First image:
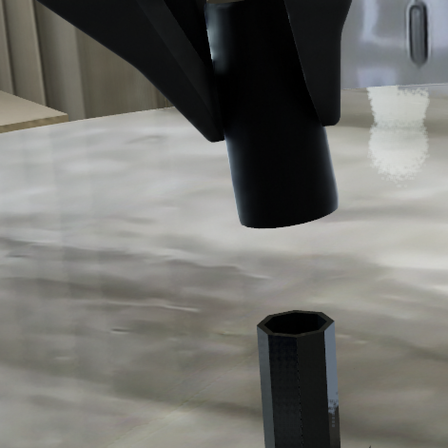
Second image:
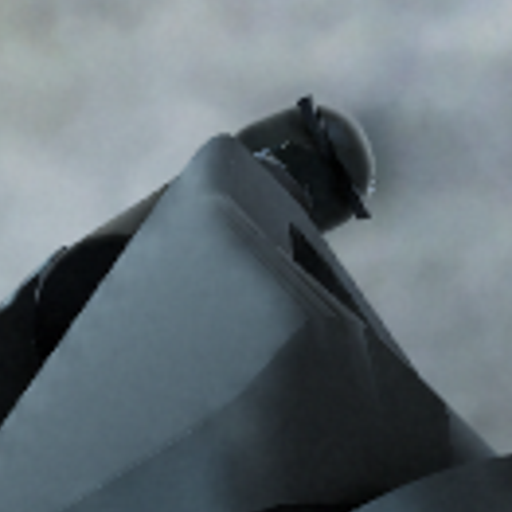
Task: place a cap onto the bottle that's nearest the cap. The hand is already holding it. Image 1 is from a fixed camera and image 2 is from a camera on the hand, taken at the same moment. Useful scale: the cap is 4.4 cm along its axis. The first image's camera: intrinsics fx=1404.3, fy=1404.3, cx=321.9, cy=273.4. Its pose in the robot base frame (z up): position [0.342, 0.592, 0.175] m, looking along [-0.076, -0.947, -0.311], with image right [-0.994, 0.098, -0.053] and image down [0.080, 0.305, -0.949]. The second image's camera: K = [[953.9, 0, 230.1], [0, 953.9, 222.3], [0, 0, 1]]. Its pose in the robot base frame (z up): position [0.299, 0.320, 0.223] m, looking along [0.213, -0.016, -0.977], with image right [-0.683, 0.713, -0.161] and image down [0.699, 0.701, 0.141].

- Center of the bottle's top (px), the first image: [295, 322]
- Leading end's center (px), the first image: [289, 212]
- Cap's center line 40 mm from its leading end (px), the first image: [253, 15]
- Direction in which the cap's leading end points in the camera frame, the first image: [0.16, 0.94, 0.31]
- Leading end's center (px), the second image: [239, 229]
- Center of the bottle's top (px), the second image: [262, 208]
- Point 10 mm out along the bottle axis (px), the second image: [253, 217]
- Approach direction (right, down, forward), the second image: [0.16, -0.14, 0.98]
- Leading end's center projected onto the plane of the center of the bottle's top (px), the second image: [262, 206]
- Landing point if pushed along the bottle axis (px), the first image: [296, 322]
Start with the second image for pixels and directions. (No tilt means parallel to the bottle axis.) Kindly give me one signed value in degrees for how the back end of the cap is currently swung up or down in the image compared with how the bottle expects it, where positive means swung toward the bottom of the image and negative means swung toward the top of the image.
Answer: +4.1°
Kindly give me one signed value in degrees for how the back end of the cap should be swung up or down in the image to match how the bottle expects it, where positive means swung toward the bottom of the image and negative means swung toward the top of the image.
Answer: -4.1°
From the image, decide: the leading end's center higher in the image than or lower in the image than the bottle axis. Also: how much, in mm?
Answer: Higher, 0.3 mm
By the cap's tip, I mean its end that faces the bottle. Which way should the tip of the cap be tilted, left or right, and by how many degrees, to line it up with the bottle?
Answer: Left, 4.9 degrees
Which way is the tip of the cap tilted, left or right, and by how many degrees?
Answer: Right, 4.9 degrees
